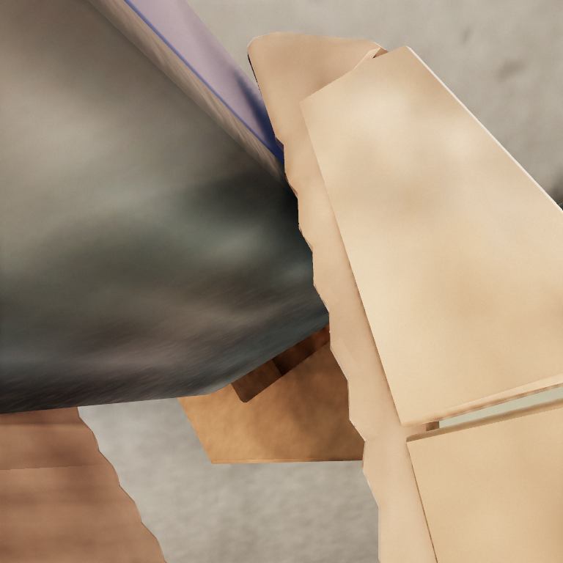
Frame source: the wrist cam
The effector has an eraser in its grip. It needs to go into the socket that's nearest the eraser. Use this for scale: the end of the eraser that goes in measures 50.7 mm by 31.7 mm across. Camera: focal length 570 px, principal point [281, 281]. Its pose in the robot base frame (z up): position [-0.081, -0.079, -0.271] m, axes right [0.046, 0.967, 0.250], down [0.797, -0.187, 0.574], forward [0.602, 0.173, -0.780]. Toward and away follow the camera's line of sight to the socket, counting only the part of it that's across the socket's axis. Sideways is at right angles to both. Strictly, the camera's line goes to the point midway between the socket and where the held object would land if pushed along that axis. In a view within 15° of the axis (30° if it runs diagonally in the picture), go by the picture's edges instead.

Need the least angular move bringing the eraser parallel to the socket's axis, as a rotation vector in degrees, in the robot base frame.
[2, -3, 0]
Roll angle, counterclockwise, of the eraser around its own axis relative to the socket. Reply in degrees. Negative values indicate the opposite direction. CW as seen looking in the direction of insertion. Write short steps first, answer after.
Across its leading end, its midline runs from [189, 334] to [357, 227]
Matched to the socket, that would run from [193, 342] to [352, 219]
So it's rolled about 6° clockwise
So: -6
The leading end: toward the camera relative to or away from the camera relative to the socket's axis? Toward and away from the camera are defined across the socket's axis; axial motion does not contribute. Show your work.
Leading end at [270, 283], socket at [290, 288]
Gap along the axis ≈ 8.5 mm
Pushed straight in, it lands at [283, 289]
Its miss has a component of 5.8 px away from the camera
Scale that way ≈ 3.71 px/mm
Offset = 5.8 / 3.71 = 1.6 mm
So: Away
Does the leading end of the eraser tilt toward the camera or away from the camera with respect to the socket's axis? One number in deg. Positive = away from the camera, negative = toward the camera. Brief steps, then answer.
If it were straight, the eraser would be seen about 26° from end-on
It's seen about 22° from end-on
Its back end leans 26 - 22 = 4° toward the camera, so its leading end points away from the camera
So: 4
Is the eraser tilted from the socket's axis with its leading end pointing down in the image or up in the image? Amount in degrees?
Up, 1 degree
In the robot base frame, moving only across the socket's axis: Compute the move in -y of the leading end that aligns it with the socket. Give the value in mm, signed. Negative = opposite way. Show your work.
Move down in the image ≈ -0.8 mm, along [0.70, -0.58, 0.42]
Move away from the camera ≈ -1.6 mm, along [-0.09, -0.66, -0.75]
y: -0.8 × -0.58 + -1.6 × -0.66 = 1.5 mm
So: -1.5
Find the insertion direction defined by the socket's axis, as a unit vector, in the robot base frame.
[0.71, 0.48, -0.51]
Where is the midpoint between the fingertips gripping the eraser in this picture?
[119, 207]
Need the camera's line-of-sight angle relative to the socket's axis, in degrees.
23 degrees
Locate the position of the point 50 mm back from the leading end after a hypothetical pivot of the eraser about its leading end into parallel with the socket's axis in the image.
[143, 225]
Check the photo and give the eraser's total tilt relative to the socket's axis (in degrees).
3 degrees
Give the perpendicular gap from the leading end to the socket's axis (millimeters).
1.8 mm
